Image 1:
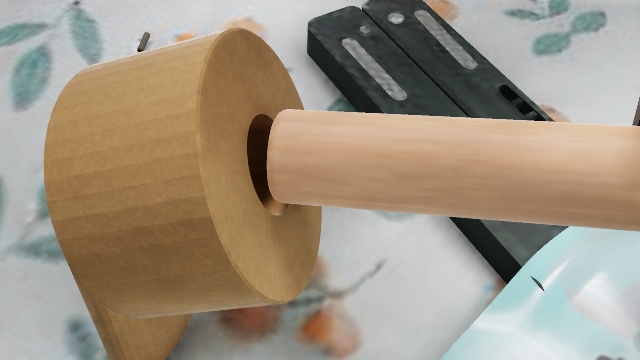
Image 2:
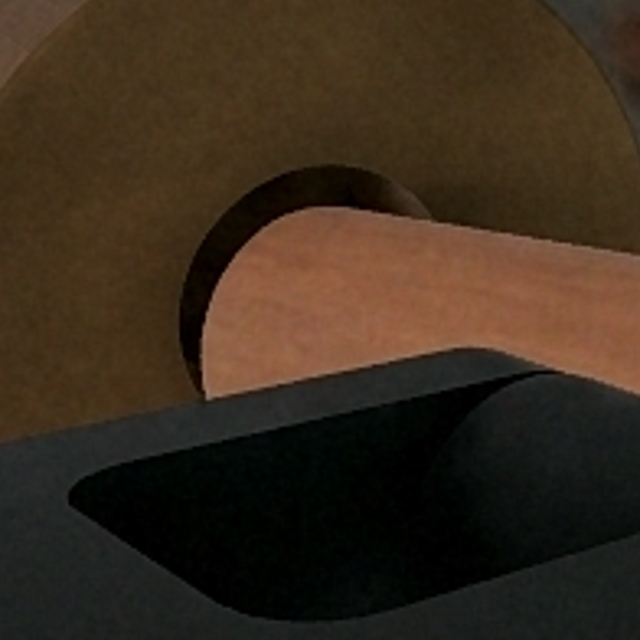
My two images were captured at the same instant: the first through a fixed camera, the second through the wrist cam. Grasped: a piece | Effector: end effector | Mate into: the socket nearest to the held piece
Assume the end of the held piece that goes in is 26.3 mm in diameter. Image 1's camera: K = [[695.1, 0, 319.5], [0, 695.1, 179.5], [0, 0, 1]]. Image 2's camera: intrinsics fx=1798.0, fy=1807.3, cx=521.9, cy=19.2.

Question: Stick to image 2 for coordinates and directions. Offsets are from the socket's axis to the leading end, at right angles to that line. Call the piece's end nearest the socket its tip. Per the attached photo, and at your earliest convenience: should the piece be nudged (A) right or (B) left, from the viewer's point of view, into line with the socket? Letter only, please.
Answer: A
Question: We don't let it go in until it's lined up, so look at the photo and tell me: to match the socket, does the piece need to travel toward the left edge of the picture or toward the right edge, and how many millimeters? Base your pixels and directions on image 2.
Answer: Toward the right edge, 2.9 mm
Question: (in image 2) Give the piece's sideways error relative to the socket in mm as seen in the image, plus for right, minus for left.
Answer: -2.9 mm
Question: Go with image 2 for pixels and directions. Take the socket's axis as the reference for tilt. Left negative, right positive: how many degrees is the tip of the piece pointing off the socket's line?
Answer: -16°
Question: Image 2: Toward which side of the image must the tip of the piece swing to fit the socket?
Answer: Right
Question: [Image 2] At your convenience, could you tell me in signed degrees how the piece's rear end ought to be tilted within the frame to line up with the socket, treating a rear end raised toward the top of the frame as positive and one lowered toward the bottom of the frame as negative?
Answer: -4°
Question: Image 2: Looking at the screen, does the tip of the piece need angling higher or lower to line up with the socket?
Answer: Higher
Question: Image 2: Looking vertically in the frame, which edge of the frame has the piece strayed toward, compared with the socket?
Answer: The bottom edge
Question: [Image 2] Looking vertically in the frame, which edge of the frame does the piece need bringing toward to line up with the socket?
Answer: The top edge
